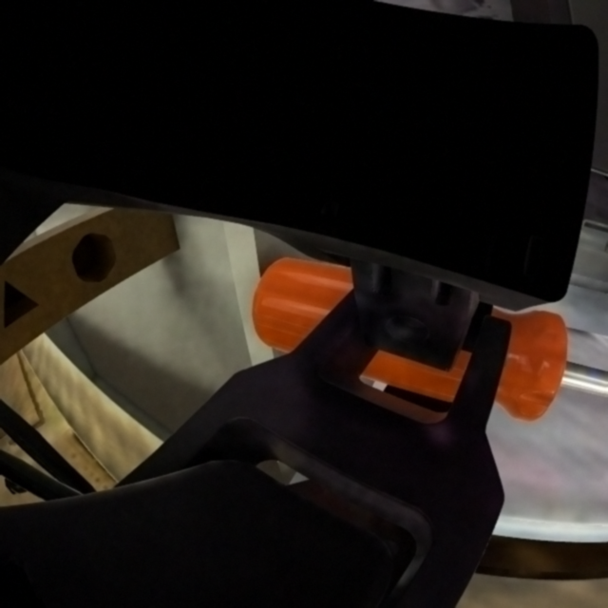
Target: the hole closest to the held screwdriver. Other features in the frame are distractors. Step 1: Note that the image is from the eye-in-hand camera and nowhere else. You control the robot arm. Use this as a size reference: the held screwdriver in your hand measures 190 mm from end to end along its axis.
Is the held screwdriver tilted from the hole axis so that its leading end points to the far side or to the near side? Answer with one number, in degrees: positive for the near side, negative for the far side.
-1

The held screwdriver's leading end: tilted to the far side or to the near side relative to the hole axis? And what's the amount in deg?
1° to the far side

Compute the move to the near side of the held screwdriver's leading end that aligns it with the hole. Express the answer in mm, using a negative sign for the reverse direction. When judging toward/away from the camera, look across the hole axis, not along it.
-2

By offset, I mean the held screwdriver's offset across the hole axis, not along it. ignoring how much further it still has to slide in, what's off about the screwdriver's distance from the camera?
it's too close
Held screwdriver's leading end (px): (273, 300)
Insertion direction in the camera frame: [-0.88, -0.20, 0.43]
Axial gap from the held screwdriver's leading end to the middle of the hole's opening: 144 mm
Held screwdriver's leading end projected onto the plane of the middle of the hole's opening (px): (92, 257)
